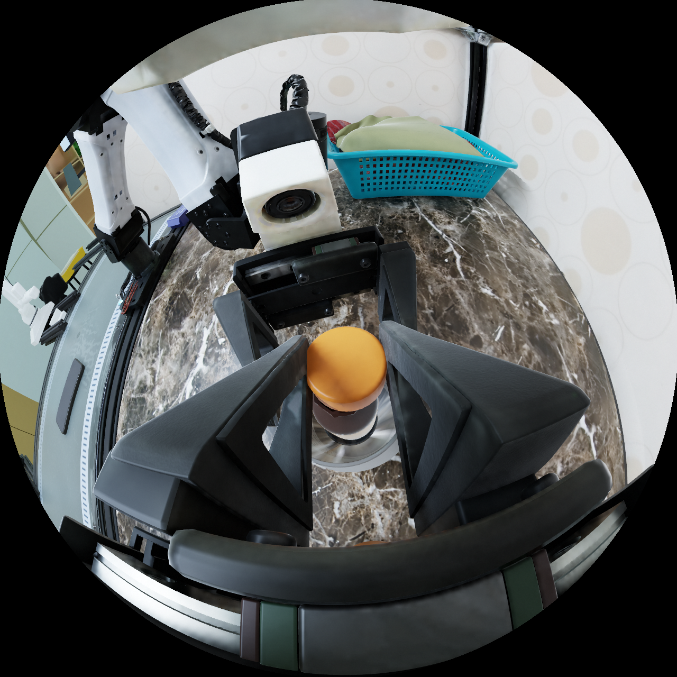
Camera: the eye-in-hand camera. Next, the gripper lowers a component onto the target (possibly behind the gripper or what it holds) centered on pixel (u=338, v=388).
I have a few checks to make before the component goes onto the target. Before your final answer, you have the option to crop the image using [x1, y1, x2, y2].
[270, 320, 400, 450]
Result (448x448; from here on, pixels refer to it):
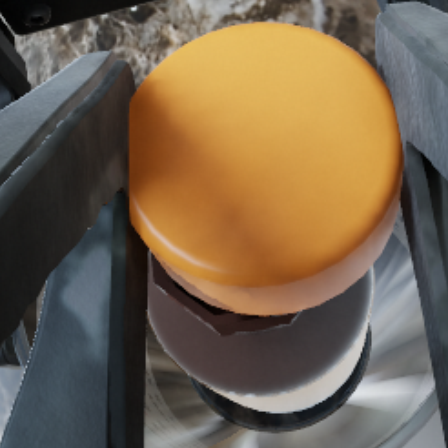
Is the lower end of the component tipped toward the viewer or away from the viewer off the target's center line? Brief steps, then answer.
If it were straight, the component would be seen about 20° from end-on
It's seen about 24° from end-on
Its top leans 24 - 20 = 4° away from the viewer, so its lower end points toward the viewer
Answer: Toward
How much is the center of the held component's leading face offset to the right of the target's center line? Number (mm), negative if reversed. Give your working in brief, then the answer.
Lower end at (268, 187), target at (236, 234)
Gap along the axis ≈ 16.5 mm
Pushed straight on, it lands at (277, 224)
Its miss has a component of 42.1 px to the right
Scale that way ≈ 6.93 px/mm
Offset = 42.1 / 6.93 = 6.1 mm
Answer: 6.1
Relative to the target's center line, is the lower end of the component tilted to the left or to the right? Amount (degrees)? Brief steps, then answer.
Lower end at (268, 187)
10 mm back along its center line: (259, 154)
If it were straight, that would be at (261, 159)
The difference has a component of 0.0 px to the left
At about 8.76 px/mm, that's 0.0 / 8.76 = 0.0 mm
Its top leans asin(0.0 / 10) = 0° that way
Answer: 0°
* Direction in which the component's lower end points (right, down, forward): [0.14, 0.52, 0.84]
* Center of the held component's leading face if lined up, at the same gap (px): (220, 199)
